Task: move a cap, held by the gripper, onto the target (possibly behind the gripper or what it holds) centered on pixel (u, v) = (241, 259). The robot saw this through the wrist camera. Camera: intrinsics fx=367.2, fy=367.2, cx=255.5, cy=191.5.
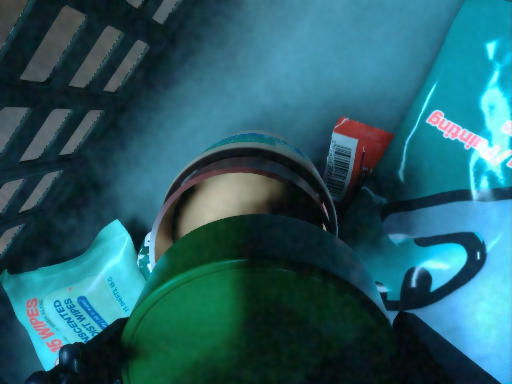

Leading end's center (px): (260, 321)
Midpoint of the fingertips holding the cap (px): (260, 331)
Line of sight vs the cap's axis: 41°
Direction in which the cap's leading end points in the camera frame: [0.04, -0.36, 0.93]
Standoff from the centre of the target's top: 14.1 mm
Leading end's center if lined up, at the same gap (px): (236, 281)
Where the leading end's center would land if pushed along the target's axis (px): (262, 294)

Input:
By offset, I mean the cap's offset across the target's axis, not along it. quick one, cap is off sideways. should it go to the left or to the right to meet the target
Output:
to the left

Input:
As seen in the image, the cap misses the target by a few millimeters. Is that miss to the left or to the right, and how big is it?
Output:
To the right, 8.0 mm

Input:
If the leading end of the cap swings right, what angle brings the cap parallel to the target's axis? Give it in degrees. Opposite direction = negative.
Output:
2

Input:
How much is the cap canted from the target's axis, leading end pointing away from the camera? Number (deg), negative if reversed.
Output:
-6

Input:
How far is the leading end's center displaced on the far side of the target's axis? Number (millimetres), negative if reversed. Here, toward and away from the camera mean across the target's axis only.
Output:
11.3

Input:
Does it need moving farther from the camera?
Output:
No.
